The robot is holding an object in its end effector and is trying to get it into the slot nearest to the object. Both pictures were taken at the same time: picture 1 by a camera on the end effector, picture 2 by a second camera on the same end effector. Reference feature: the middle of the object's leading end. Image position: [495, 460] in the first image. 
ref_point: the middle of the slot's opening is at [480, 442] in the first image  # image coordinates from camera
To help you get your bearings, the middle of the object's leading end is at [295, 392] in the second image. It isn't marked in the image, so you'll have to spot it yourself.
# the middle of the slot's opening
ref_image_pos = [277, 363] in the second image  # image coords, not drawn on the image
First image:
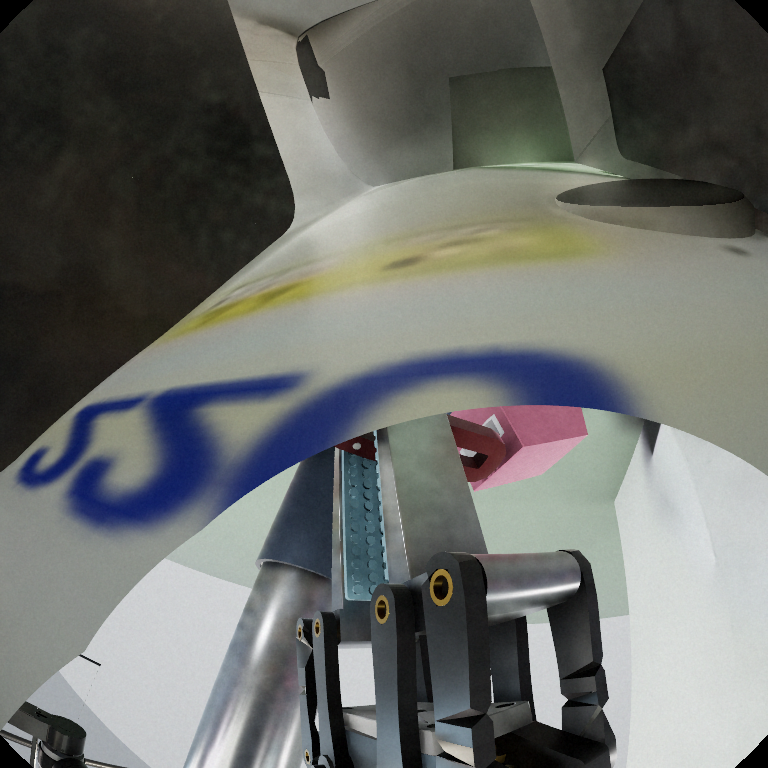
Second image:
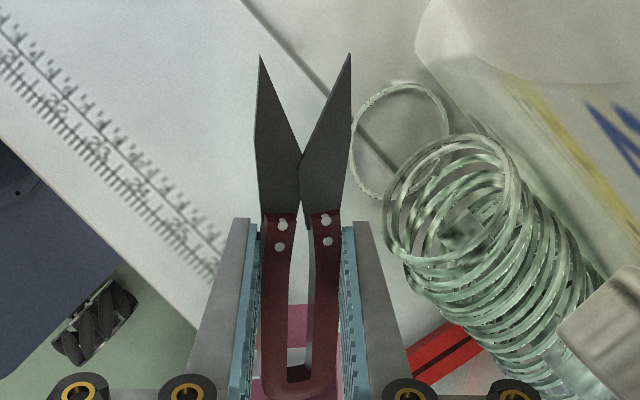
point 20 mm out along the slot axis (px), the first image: [446, 447]
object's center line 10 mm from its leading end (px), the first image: [477, 455]
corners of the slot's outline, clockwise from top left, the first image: [491, 418], [500, 435], [470, 465], [462, 449]
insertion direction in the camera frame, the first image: [0.88, 0.01, 0.47]
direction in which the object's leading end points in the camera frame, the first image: [0.89, 0.30, 0.34]
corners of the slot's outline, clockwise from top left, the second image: [242, 352], [313, 349], [313, 373], [240, 377]
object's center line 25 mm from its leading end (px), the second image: [297, 332]
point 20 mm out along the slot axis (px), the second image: [270, 331]
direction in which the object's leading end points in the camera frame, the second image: [-0.04, 0.87, 0.49]
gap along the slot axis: 4.0 mm
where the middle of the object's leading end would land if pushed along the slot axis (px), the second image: [296, 397]
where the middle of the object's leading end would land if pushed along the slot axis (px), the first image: [501, 459]
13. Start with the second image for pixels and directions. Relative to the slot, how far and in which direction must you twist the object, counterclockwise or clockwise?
Twist it 15° clockwise.
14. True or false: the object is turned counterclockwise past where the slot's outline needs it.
True
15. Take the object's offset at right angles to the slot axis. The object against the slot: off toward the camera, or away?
toward the camera
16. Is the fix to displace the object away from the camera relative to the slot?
Yes
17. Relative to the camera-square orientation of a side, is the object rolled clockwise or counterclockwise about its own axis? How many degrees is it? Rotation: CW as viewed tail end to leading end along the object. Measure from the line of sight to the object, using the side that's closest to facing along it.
15° counterclockwise
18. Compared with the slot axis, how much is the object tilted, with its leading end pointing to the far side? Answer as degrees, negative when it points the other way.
-16
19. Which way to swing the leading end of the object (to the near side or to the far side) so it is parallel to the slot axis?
far side
